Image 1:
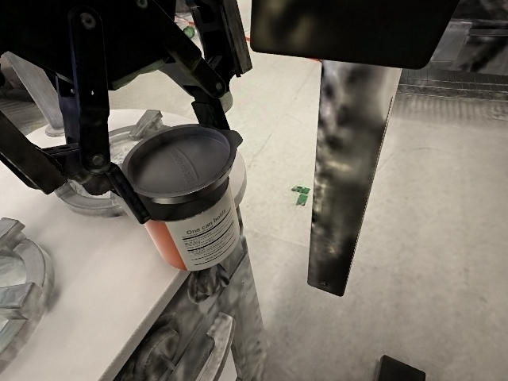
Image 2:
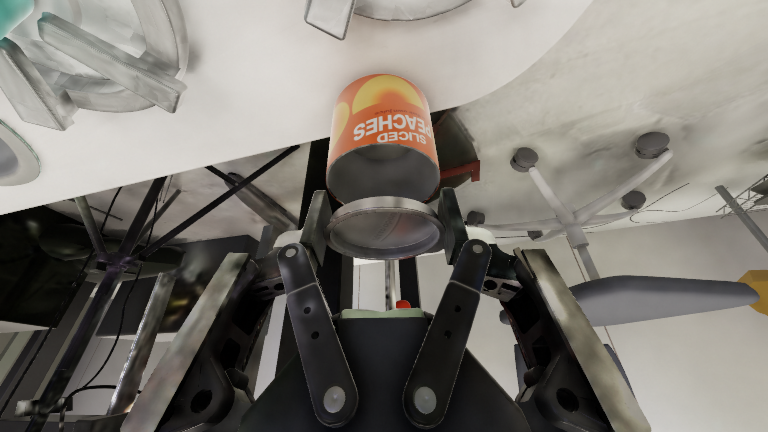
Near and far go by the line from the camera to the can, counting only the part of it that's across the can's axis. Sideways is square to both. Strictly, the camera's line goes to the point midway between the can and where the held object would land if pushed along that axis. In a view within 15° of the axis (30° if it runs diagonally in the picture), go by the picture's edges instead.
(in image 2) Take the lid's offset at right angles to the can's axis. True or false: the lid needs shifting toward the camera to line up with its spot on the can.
True
